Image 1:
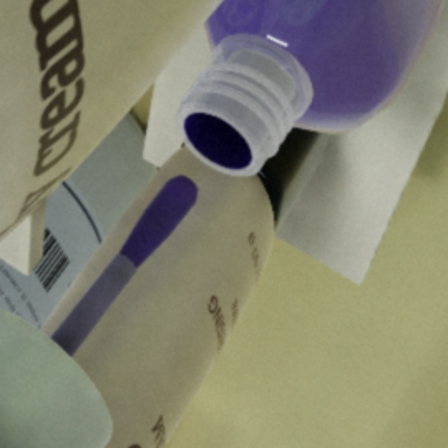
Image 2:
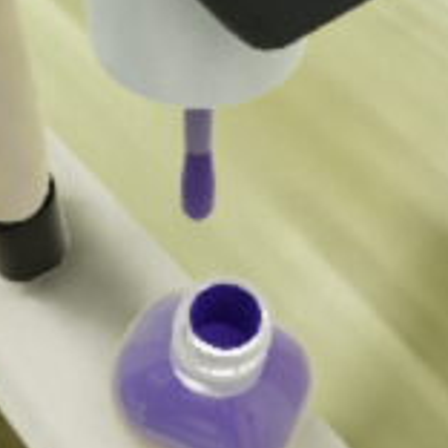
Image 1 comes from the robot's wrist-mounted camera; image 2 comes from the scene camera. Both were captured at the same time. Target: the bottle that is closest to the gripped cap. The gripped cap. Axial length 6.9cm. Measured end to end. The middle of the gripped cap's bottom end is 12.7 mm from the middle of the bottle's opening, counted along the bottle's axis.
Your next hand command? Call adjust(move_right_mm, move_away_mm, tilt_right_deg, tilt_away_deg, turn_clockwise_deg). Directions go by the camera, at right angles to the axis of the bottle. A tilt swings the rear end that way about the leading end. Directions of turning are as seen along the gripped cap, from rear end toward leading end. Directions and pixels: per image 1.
adjust(0.0, 8.3, 3, -1, 0)
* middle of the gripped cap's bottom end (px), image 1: (187, 184)
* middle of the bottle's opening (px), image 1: (216, 141)
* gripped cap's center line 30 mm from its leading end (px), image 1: (27, 391)
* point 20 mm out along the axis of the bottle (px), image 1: (135, 260)
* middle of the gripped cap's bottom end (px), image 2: (197, 210)
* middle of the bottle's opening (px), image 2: (225, 315)
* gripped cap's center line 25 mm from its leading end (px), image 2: (198, 53)
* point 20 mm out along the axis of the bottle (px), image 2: (241, 231)
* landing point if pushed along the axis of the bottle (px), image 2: (193, 264)
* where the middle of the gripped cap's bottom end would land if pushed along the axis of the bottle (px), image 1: (238, 109)
